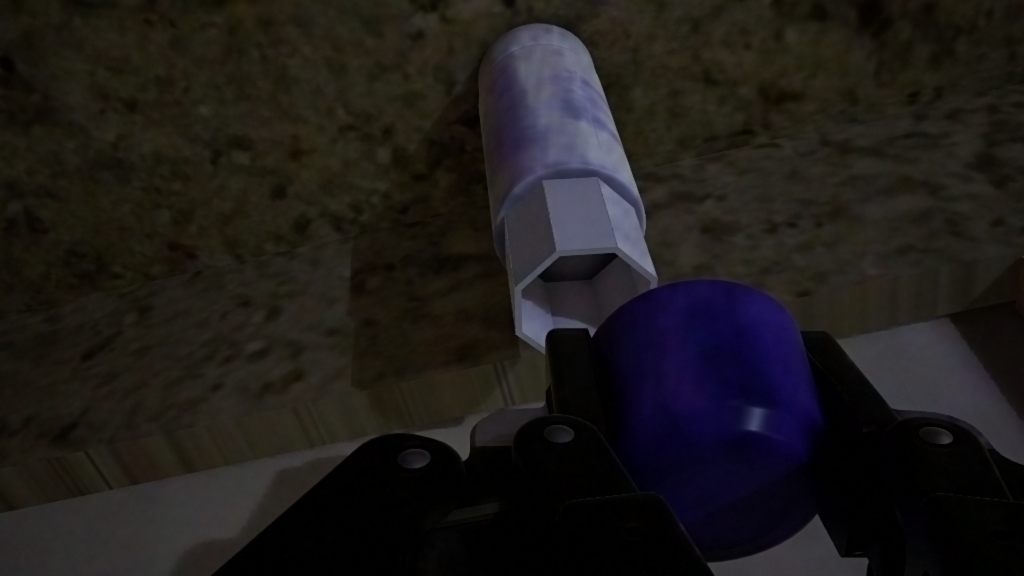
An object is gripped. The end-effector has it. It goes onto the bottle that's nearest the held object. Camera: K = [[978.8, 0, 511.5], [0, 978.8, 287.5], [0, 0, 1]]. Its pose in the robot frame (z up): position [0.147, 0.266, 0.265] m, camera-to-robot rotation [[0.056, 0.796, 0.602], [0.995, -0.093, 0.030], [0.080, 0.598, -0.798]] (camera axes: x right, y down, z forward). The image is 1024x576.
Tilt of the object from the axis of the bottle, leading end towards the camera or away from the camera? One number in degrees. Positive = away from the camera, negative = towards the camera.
-4
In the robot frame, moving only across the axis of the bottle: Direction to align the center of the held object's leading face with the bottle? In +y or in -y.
-y
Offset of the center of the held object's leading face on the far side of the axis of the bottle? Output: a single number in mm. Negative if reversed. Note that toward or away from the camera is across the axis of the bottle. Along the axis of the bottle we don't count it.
-11.2
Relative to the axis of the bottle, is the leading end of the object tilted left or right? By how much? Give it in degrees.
5 degrees right
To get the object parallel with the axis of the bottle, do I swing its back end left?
No
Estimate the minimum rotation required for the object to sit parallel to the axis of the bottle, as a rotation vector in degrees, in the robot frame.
[-4, -5, 0]
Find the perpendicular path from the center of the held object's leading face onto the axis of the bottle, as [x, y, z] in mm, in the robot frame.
[14.6, -13.1, 0.0]
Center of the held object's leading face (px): (690, 353)
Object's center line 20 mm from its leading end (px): (709, 447)
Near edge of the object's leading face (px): (671, 277)
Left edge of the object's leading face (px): (586, 374)
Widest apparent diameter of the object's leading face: 216 px
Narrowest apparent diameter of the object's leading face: 144 px
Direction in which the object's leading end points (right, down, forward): [-0.01, -0.67, 0.74]
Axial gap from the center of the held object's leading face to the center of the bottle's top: 33.9 mm
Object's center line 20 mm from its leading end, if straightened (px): (720, 438)
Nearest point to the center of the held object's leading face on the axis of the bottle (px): (613, 422)
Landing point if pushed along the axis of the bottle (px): (651, 241)
